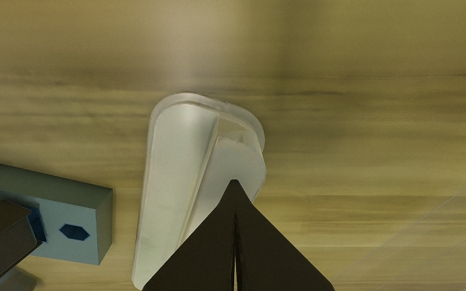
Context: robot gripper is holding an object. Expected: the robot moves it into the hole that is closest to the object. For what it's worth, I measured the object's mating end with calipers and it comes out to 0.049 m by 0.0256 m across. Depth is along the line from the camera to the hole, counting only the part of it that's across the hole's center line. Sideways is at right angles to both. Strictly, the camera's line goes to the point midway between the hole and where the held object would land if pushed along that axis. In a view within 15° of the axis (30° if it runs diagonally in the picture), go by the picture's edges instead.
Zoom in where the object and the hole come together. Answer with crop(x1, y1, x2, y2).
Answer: crop(0, 180, 110, 290)
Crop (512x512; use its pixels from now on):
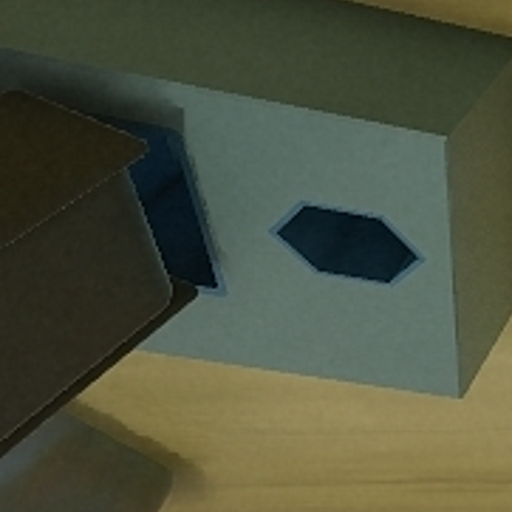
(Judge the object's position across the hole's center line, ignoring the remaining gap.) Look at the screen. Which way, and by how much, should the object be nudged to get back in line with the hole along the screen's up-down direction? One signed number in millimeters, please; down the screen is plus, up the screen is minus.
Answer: +1 mm
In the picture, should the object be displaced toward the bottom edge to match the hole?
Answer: Yes
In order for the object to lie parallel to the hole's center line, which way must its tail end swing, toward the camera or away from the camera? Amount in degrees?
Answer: 7° toward
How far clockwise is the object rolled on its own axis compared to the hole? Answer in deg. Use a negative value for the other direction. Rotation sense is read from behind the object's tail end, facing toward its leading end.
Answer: 0
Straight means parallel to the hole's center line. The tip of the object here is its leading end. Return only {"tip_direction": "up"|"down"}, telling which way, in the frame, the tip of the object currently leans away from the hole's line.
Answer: {"tip_direction": "down"}
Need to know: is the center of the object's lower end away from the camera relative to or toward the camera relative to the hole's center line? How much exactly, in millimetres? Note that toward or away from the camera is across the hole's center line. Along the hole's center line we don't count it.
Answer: 10 mm toward
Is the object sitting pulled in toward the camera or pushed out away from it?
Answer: Pulled in toward the camera, 10 mm.
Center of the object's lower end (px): (123, 192)
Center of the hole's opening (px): (120, 205)
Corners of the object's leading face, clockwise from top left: (24, 80), (156, 135), (208, 288), (94, 241)
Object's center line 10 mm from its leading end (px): (54, 239)
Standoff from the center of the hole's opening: 2 mm
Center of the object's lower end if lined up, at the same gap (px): (108, 216)
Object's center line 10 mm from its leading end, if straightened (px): (66, 242)
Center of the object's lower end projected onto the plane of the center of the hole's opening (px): (135, 181)
